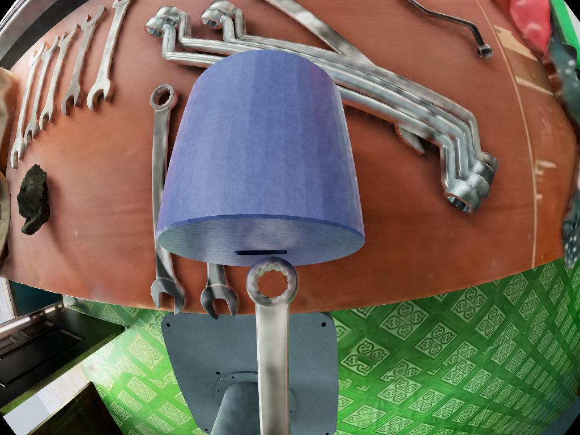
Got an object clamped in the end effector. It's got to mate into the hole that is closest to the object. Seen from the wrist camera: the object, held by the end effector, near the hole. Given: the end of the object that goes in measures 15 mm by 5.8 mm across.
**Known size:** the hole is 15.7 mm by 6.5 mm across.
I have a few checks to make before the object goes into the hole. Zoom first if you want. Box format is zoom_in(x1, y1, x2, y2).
zoom_in(170, 195, 410, 435)
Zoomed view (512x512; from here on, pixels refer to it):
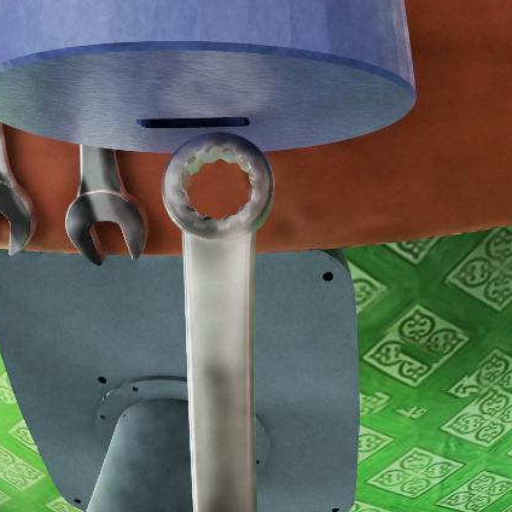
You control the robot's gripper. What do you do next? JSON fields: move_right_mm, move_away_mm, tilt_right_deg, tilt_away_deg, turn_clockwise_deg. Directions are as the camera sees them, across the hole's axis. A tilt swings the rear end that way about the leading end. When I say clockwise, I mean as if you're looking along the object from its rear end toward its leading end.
{"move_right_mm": -3.5, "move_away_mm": 0.3, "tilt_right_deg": 0, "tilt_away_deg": 7, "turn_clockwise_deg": -2}
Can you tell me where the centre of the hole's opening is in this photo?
[193, 123]
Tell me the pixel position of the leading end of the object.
[218, 134]
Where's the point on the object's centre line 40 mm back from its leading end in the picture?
[224, 429]
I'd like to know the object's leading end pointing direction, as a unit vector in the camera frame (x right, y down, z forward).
[-0.03, -0.89, 0.46]
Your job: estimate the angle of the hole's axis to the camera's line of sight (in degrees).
78°
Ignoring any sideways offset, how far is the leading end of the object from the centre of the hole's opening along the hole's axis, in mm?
2 mm
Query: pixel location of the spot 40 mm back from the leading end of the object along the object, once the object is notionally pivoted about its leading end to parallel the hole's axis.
[224, 418]
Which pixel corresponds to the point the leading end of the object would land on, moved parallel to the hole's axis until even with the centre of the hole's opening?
[218, 122]
